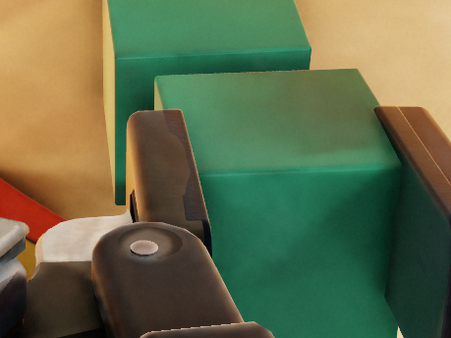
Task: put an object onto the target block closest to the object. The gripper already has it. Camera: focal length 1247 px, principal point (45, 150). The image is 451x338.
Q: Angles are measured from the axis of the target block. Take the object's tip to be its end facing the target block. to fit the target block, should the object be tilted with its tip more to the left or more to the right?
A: right
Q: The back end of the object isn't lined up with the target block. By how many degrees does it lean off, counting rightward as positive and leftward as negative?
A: +3°
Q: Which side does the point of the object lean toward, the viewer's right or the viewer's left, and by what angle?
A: The viewer's left, 3°
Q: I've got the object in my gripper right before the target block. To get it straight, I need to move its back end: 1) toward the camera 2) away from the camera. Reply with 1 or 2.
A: 2
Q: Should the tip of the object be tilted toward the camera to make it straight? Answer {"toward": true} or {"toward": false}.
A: {"toward": true}
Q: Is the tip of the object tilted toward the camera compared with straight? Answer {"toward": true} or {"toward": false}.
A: {"toward": false}
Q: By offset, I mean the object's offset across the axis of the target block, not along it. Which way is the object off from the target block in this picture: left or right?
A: right
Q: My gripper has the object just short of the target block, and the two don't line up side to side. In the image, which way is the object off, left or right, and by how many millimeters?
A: Right, 5.1 mm
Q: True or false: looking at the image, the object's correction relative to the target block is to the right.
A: False
